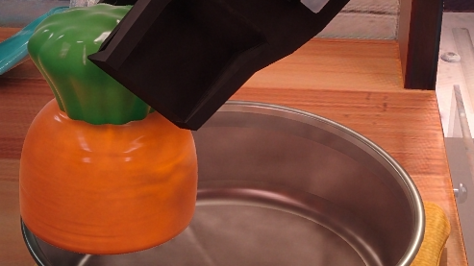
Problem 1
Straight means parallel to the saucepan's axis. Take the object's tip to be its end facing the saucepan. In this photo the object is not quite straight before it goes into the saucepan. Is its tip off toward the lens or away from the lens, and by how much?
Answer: Toward the lens, 2°
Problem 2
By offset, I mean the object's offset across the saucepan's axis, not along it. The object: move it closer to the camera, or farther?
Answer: Farther
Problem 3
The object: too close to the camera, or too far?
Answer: Too close
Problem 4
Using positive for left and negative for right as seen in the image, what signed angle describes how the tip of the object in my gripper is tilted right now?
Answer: 5°
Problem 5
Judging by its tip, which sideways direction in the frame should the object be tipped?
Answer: Right
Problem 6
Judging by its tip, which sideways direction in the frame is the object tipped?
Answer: Left
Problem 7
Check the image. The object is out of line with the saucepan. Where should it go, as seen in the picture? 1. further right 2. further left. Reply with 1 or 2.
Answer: 1
